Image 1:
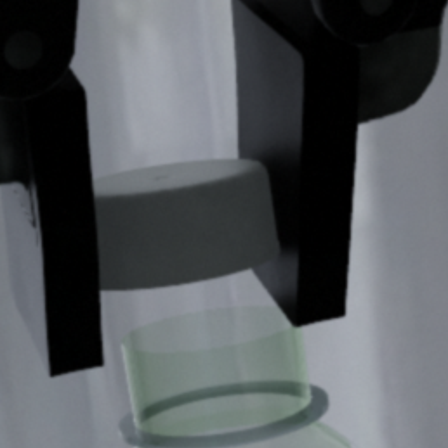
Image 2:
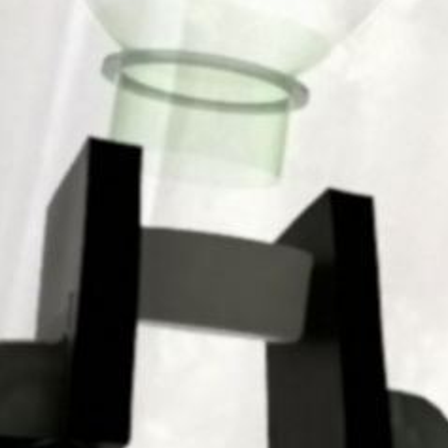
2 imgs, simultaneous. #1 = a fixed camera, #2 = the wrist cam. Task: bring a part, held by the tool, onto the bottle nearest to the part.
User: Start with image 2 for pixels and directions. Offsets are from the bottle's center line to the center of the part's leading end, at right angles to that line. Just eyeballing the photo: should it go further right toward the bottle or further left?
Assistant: It should go further left.
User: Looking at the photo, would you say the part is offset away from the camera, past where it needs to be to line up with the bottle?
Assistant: Yes
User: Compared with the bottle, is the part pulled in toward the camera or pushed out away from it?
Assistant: Pushed out
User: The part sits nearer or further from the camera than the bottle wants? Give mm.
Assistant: Further, 0.7 mm.
